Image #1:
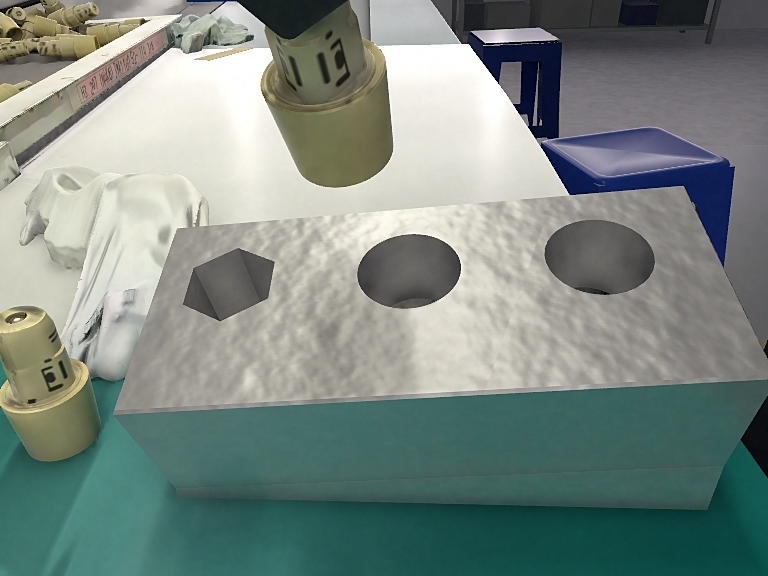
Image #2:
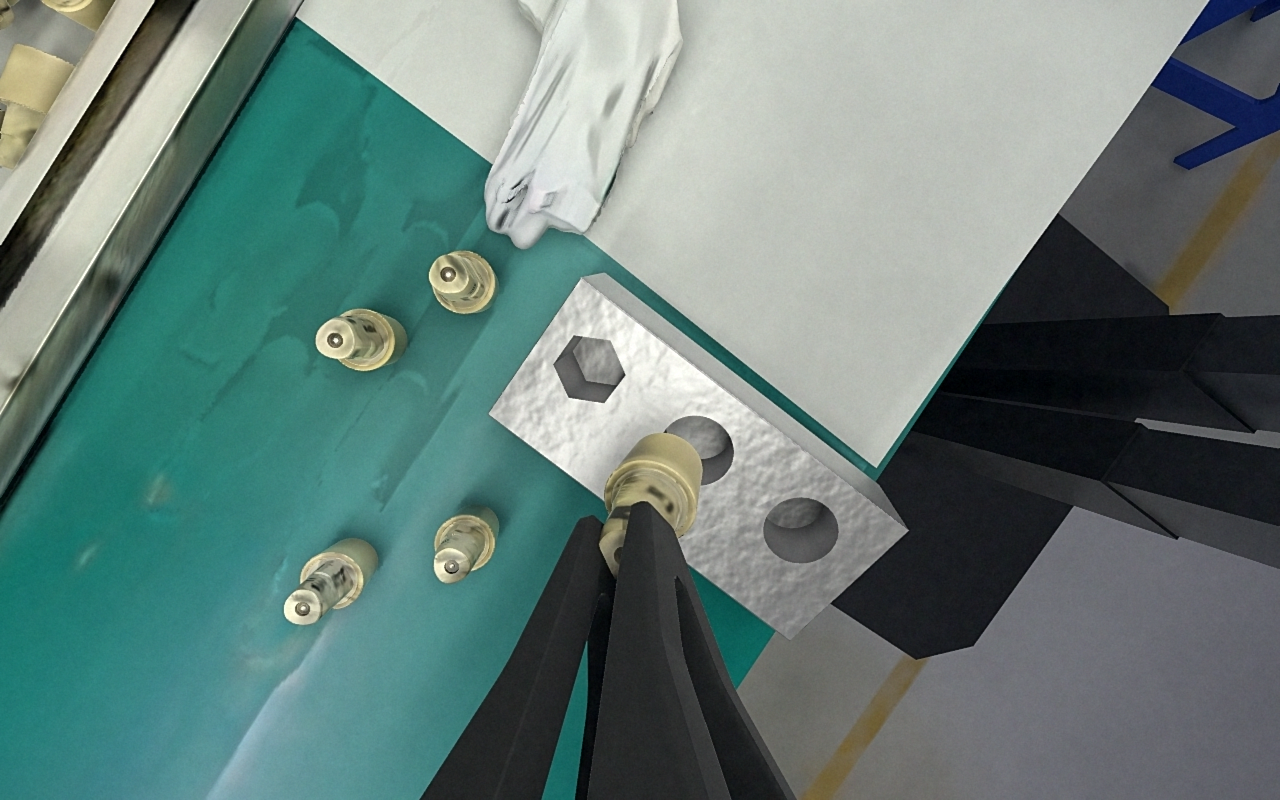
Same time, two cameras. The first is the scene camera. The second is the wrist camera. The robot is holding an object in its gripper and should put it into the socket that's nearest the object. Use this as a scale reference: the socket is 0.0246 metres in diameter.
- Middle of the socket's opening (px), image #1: [408, 269]
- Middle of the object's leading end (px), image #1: [344, 152]
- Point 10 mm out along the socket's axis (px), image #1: [404, 238]
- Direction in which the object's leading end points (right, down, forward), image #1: [0.15, 0.56, 0.82]
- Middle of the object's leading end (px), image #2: [665, 466]
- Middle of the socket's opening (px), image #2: [696, 451]
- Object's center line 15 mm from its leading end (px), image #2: [653, 494]
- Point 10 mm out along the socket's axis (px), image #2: [694, 462]
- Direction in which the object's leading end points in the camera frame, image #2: [0.24, -0.34, 0.91]
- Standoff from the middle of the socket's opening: 32.9 mm
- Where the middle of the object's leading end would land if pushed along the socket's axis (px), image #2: [676, 428]
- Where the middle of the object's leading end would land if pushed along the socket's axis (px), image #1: [367, 265]
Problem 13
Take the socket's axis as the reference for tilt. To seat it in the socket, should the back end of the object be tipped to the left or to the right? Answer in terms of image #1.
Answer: right
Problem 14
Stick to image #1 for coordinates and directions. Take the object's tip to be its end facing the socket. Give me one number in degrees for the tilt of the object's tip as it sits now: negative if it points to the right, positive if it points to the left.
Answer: -2.5°
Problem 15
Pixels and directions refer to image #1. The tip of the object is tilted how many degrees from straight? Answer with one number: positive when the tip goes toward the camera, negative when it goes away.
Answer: -7.4°
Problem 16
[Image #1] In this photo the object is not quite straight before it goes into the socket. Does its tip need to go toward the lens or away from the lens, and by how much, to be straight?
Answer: Toward the lens, 7.4°
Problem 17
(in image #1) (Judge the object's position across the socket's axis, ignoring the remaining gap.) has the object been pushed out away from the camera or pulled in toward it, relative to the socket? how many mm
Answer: pushed out away from the camera, 3.4 mm
